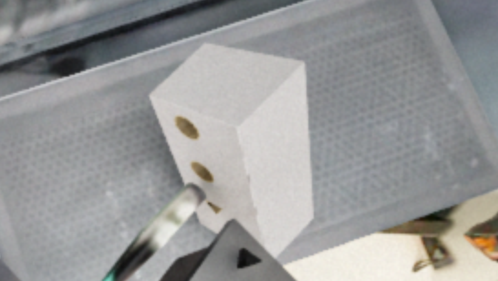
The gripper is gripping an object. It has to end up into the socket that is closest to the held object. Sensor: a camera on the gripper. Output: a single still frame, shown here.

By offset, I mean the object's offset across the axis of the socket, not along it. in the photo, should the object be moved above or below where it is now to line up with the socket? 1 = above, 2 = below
1
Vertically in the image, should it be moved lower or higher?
Higher
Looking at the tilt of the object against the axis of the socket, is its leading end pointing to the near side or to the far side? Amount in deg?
8 deg to the far side
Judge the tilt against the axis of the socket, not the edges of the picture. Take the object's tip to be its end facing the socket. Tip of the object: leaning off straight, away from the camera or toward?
Away
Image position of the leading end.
(196, 191)
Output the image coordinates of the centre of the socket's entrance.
(201, 171)
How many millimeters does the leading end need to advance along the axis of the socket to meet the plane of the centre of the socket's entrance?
7.5 mm
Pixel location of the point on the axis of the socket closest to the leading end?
(190, 183)
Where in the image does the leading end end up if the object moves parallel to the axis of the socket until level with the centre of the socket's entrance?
(207, 180)
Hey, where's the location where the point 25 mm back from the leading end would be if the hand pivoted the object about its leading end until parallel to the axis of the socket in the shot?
(158, 228)
